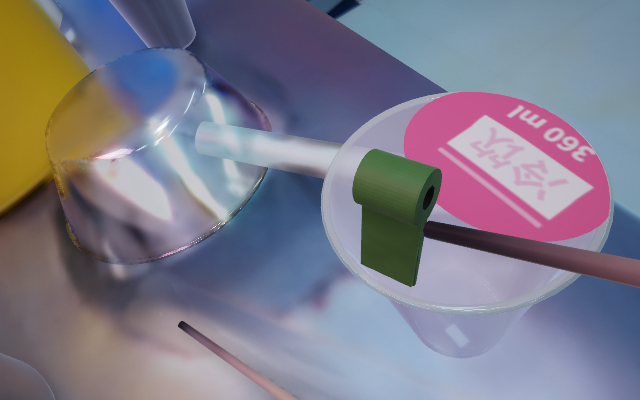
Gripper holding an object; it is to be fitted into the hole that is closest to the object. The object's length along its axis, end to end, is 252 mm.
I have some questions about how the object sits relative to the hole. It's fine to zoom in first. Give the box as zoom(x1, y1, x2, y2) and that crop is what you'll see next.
zoom(340, 110, 540, 310)
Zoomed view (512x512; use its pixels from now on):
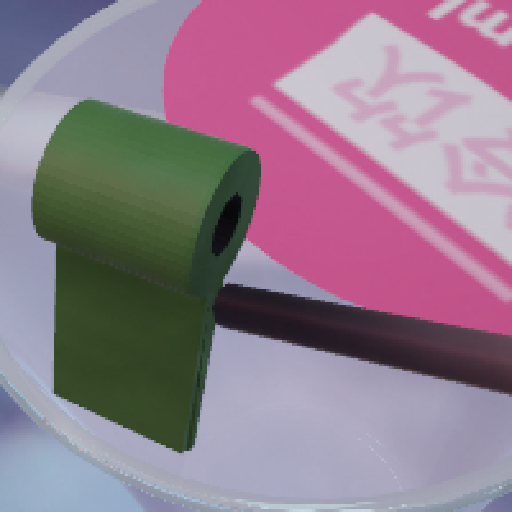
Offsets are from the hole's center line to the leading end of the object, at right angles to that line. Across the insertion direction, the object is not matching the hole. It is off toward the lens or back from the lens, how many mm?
Toward the lens, 5 mm.
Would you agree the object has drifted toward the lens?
Yes
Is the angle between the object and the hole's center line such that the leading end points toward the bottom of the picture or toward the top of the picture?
down
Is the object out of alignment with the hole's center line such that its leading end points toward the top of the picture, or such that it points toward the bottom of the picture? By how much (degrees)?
down, 9 degrees
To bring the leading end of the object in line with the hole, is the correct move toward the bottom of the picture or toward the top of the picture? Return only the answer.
up
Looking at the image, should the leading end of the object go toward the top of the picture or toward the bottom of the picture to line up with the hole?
up
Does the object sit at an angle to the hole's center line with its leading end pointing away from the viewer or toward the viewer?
away
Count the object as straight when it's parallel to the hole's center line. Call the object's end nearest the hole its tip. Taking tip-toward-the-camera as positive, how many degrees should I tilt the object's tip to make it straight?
17 degrees
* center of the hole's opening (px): (226, 225)
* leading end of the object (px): (225, 305)
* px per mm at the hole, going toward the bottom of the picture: 9.3
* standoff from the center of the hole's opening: 4 mm
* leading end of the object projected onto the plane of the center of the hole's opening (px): (187, 290)
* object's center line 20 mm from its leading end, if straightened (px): (423, 382)
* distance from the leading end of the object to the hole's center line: 9 mm
